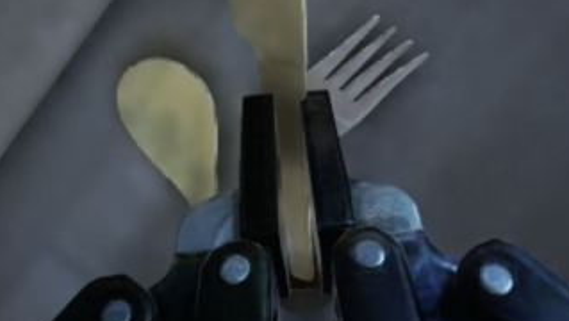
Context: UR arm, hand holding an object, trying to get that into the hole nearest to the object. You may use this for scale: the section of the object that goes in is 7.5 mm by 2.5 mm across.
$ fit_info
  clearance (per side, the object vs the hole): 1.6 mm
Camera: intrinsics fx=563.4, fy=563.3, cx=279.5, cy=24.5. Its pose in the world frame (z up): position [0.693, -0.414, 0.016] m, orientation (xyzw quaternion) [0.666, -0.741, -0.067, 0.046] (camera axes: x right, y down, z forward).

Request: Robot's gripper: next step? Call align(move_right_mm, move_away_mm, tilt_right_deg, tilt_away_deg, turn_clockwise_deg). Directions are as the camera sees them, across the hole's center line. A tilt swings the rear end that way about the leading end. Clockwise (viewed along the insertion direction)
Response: align(-0.1, -0.1, 1, 1, -19)
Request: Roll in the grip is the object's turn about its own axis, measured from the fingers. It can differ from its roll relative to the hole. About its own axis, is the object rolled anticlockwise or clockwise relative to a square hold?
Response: Clockwise
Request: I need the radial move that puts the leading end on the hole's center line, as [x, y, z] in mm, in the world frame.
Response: [0.0, 0.1, 0.0]
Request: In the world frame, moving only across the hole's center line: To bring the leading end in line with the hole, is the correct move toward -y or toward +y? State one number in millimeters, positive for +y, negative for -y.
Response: 0
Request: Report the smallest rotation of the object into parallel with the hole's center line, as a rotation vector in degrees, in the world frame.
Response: [1, 1, -1]
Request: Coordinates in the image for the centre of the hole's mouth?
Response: (302, 279)
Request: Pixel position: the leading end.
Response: (302, 275)
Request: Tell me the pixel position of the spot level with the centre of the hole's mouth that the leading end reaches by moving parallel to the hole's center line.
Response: (302, 279)
